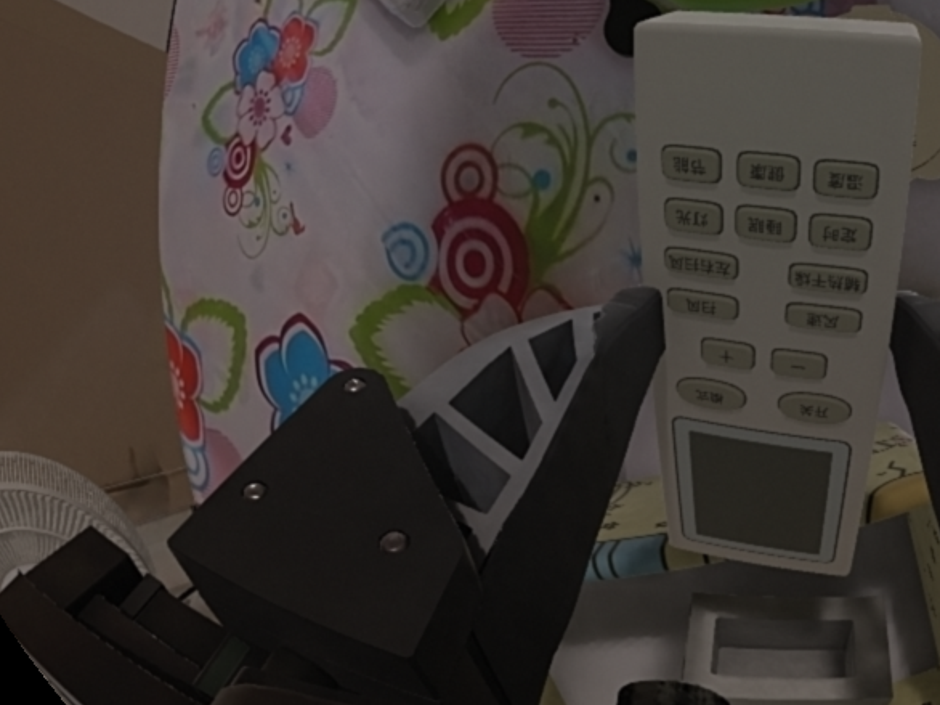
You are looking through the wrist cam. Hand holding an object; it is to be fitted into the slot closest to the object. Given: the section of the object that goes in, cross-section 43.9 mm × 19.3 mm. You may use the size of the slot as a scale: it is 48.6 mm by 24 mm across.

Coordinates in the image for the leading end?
(764, 536)

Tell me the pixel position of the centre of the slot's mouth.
(784, 648)

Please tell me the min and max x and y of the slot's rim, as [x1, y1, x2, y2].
[710, 616, 857, 677]

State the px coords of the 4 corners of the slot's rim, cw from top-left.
(715, 616), (853, 619), (857, 677), (710, 675)

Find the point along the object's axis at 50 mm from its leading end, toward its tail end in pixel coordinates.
(769, 391)

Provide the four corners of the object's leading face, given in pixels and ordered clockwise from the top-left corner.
(690, 494), (856, 520), (848, 578), (668, 547)

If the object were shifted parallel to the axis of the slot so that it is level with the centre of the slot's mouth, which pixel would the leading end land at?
(762, 648)

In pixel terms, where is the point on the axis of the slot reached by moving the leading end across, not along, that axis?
(795, 537)

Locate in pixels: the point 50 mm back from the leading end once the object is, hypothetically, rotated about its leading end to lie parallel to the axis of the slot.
(767, 408)

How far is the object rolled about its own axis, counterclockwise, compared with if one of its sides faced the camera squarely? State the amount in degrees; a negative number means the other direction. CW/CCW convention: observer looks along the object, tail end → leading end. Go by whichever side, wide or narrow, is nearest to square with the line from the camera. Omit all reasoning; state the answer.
-10

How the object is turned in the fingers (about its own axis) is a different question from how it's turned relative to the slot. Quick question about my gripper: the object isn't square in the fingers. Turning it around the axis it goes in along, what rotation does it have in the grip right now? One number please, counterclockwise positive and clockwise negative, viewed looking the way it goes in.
-11°

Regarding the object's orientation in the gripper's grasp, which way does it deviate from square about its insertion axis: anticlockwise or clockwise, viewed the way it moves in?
Clockwise

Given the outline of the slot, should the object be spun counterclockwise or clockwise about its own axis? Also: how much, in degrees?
counterclockwise, 9°

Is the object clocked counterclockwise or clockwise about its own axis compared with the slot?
clockwise

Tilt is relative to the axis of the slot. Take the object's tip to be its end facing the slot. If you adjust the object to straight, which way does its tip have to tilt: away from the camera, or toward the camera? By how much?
Away from the camera, 6 degrees

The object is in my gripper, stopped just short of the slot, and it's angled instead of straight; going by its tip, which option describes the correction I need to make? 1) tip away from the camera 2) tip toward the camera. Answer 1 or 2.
1

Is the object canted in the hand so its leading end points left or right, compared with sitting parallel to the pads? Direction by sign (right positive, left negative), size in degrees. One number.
0
